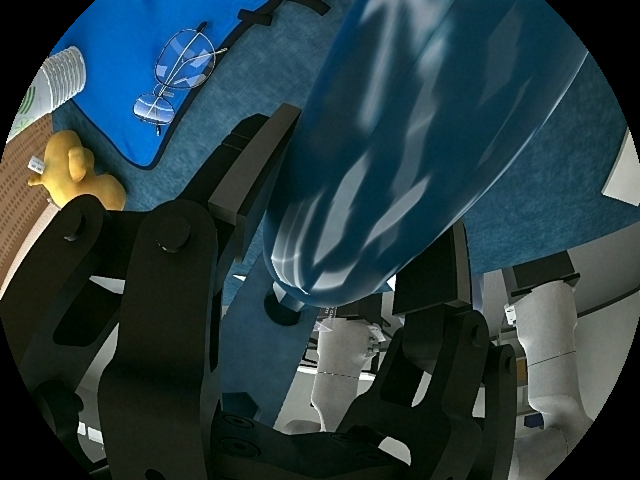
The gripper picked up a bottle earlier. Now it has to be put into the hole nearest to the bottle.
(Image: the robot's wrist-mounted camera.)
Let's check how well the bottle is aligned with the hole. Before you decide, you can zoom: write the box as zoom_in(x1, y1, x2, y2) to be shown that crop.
zoom_in(170, 140, 390, 360)
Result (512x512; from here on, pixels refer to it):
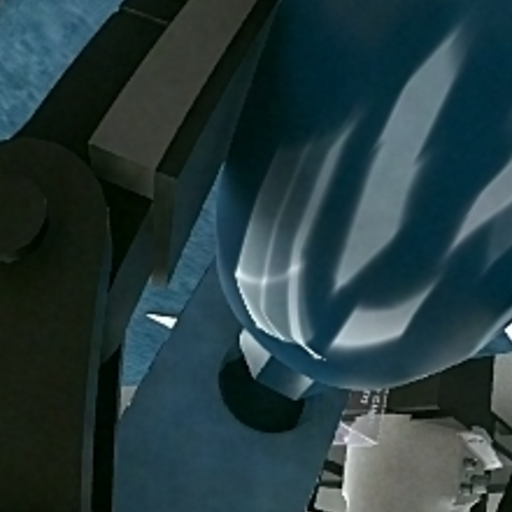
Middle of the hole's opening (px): (272, 379)
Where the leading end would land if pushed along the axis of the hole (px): (279, 365)
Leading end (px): (293, 347)
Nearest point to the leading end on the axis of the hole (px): (286, 362)
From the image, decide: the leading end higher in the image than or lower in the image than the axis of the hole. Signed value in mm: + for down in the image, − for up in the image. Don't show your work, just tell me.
-3.3
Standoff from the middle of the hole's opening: 12.2 mm
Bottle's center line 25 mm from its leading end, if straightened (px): (334, 291)
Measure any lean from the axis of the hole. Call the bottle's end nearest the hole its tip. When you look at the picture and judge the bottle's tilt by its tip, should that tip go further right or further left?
The tip should go further right.
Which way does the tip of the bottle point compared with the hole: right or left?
Left
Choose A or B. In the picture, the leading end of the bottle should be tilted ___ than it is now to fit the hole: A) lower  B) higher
B
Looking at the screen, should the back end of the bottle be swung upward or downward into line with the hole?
downward
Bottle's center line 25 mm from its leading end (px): (341, 279)
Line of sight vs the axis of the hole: 20 degrees
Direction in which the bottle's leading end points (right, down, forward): [-0.37, 0.58, 0.72]
